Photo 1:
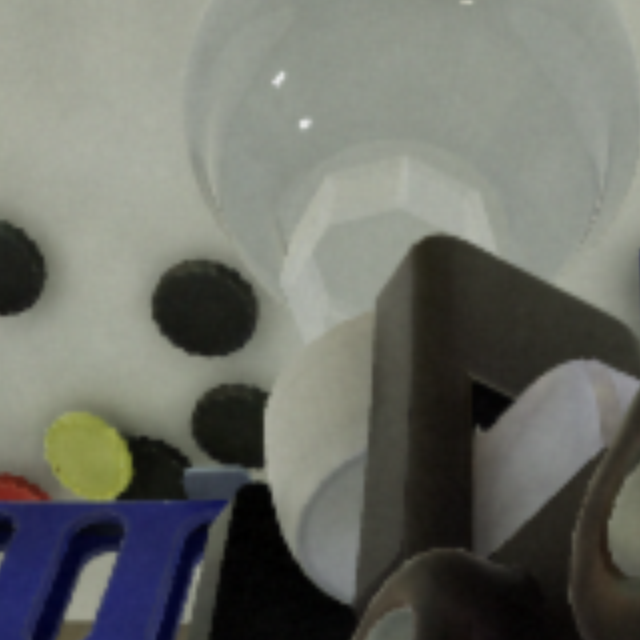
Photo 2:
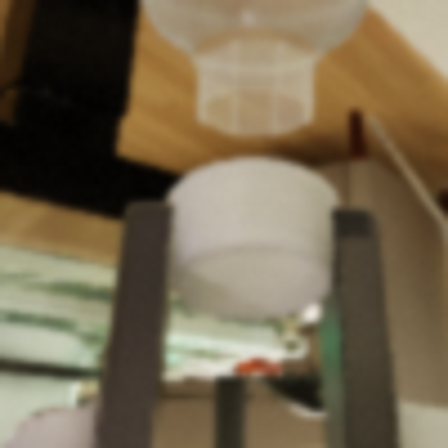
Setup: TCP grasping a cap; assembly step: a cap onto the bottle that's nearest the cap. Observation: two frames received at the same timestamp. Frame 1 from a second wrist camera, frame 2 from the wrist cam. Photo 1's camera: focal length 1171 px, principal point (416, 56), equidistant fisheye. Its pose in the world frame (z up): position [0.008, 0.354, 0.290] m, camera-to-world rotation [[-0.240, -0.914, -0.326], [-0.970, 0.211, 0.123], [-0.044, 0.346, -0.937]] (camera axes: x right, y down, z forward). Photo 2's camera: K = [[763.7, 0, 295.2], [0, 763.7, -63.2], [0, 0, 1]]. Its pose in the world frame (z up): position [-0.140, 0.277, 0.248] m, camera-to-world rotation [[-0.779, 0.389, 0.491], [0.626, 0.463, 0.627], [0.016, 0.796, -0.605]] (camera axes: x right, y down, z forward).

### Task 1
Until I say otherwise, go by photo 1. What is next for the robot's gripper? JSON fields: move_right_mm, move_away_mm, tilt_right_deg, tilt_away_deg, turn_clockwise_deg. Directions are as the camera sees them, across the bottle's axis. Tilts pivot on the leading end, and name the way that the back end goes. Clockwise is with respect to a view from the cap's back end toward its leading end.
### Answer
{"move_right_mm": -4.1, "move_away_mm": -1.6, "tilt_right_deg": -11, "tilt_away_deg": -5, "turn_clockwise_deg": 0}
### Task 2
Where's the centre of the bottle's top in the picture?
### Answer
(390, 293)
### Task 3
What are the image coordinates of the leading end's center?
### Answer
(421, 420)
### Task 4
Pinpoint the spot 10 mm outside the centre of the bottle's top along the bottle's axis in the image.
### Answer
(383, 348)
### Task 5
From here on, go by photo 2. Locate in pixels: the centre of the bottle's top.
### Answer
(255, 112)
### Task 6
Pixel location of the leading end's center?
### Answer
(252, 206)
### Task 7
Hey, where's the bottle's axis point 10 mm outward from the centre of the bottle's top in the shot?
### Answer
(254, 165)
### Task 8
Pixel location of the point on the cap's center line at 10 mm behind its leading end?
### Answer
(252, 265)
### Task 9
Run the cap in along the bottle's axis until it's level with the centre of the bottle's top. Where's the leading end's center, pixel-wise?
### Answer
(254, 102)
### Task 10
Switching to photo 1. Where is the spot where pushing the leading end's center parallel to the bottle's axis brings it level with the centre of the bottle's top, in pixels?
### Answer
(428, 309)
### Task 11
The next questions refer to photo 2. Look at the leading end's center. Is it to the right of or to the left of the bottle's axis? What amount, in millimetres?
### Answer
0 mm
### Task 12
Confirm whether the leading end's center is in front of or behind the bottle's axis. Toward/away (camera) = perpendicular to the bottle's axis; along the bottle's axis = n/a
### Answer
In front
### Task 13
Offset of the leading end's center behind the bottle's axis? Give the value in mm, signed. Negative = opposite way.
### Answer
-4
